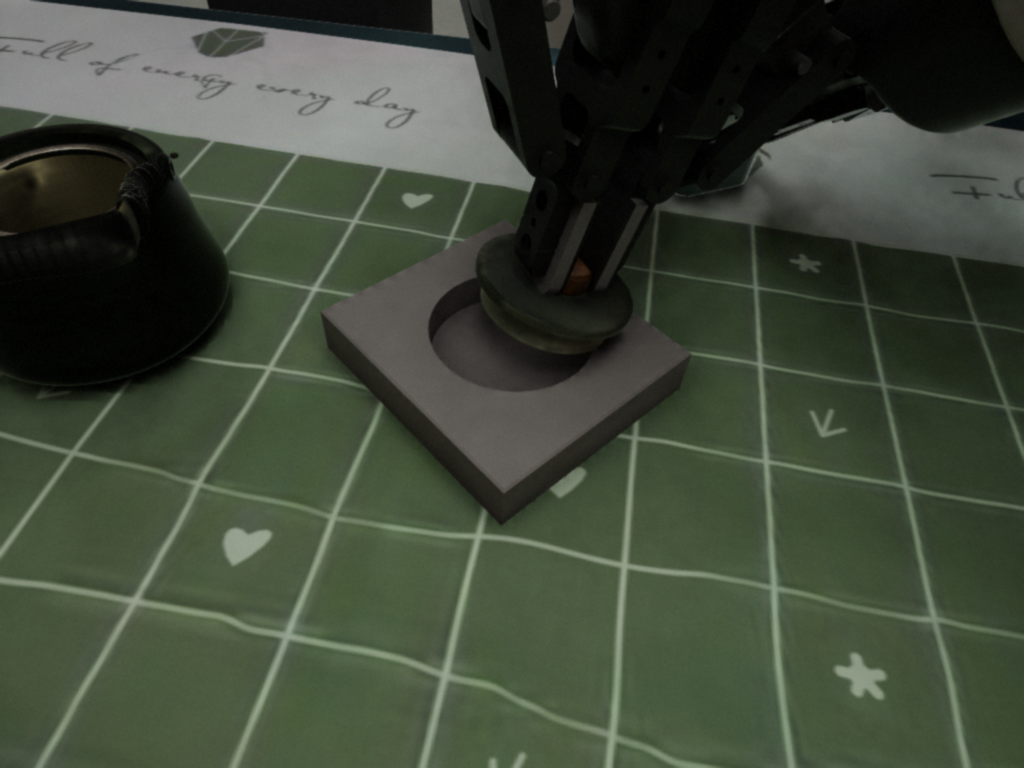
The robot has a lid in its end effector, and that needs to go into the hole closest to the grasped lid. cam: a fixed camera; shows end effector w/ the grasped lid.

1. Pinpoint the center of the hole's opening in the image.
[512, 327]
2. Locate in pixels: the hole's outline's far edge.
[519, 273]
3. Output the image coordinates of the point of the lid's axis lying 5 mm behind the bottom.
[548, 299]
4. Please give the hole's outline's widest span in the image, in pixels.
168
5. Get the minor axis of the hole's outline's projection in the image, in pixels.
118
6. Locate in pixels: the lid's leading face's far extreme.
[544, 274]
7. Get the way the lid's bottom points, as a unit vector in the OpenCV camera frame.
[-0.30, 0.71, 0.64]
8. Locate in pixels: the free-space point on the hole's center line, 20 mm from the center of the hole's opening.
[515, 286]
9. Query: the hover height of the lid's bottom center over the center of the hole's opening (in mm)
7.6
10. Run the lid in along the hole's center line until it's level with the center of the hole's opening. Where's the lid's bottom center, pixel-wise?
[542, 324]
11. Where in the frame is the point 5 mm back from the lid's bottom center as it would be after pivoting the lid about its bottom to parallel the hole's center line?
[545, 300]
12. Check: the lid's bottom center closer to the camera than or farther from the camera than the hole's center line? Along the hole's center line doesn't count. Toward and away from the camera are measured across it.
farther
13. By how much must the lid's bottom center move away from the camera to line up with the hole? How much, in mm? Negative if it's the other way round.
-3.0
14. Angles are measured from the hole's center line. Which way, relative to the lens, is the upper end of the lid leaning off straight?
Away from the lens
